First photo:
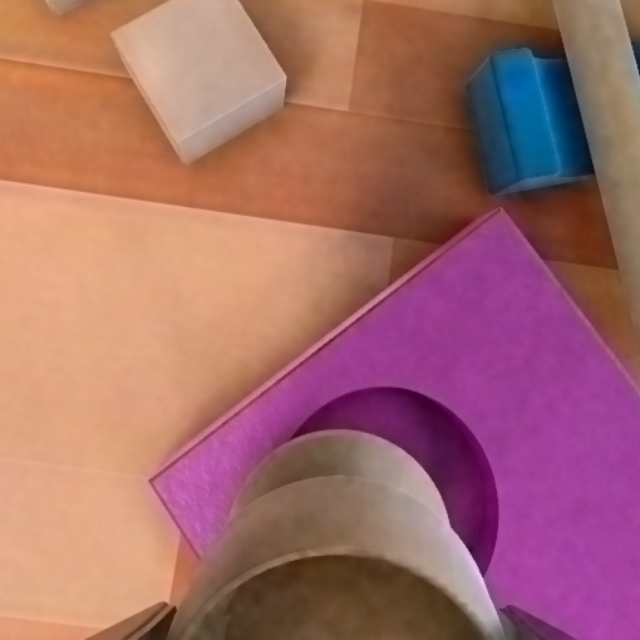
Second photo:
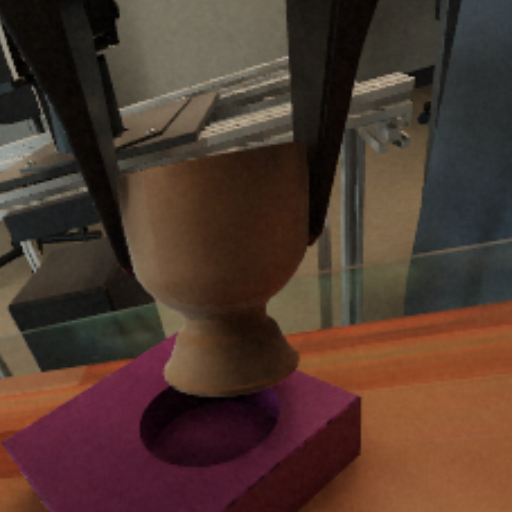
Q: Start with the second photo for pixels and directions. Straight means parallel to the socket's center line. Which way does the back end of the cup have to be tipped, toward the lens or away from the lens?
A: Toward the lens
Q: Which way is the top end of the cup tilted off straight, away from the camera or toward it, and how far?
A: Away from the camera, 12 degrees
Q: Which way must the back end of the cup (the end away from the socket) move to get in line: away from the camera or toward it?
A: Toward it
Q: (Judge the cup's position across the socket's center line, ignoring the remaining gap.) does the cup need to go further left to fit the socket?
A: yes
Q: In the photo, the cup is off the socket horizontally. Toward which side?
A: The right side
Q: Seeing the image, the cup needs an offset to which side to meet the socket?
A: The left
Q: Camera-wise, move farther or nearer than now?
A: Nearer
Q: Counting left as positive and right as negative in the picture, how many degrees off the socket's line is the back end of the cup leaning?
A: -6°
